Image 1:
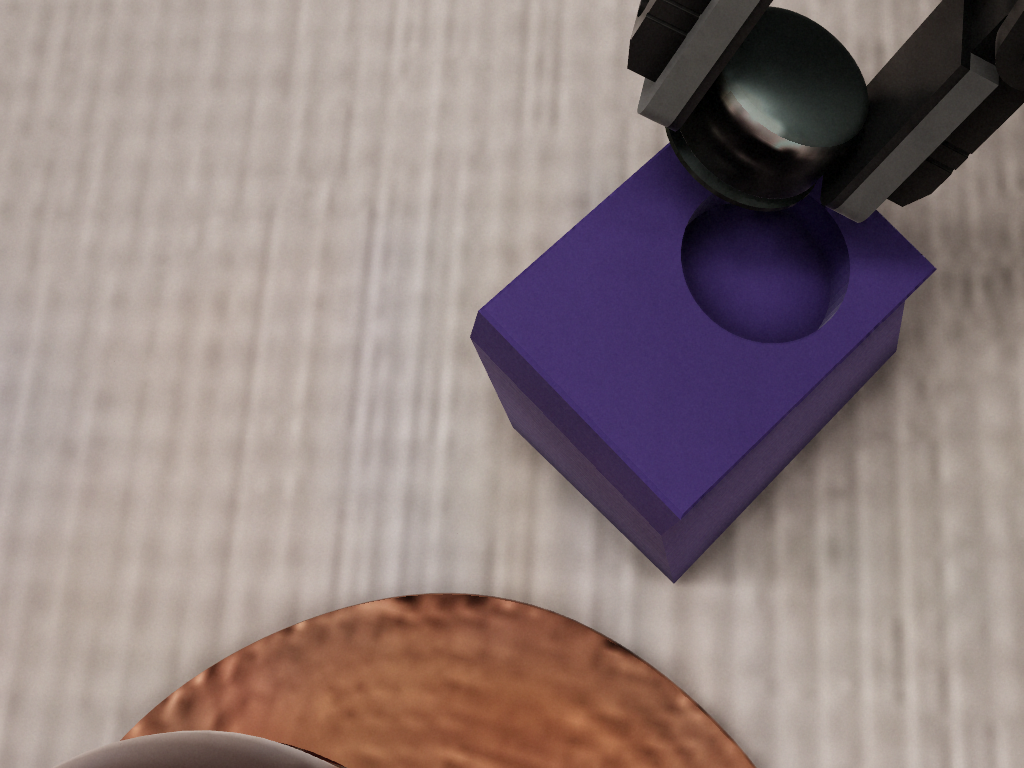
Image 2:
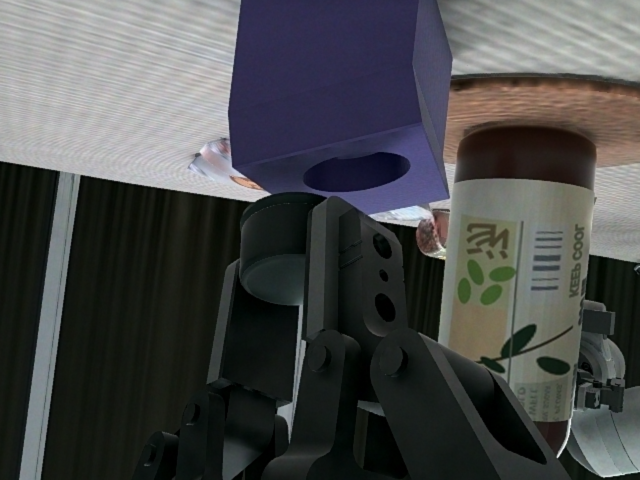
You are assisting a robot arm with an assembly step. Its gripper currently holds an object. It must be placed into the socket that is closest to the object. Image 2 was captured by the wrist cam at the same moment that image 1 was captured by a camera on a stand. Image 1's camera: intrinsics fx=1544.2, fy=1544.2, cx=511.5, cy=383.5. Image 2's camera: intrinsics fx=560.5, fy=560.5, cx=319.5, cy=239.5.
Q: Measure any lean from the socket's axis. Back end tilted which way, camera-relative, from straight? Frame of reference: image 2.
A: Toward the camera.
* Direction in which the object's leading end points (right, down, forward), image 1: [-0.36, 0.44, 0.82]
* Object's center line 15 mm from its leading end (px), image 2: [295, 273]
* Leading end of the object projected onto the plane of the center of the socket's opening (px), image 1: [723, 167]
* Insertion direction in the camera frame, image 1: [-0.12, 0.26, 0.96]
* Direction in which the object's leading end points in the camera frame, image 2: [-0.03, -0.84, 0.54]
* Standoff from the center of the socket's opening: 13.2 mm

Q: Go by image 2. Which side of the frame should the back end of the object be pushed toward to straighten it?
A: Right

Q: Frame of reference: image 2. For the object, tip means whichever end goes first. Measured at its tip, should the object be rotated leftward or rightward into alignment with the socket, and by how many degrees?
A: Leftward, 3°
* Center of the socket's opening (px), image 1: [765, 260]
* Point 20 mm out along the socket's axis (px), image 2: [365, 242]

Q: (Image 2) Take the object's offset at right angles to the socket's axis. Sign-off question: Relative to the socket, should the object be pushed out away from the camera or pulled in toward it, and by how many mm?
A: Out away from the camera, 1.9 mm

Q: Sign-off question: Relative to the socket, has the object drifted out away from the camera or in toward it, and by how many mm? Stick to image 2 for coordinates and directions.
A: In toward the camera, 1.9 mm
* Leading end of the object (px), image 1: [742, 136]
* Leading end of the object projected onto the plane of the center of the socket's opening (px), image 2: [290, 179]
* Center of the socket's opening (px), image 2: [356, 173]
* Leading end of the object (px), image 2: [295, 224]

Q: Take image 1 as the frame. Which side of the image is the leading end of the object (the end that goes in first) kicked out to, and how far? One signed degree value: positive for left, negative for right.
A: 15°
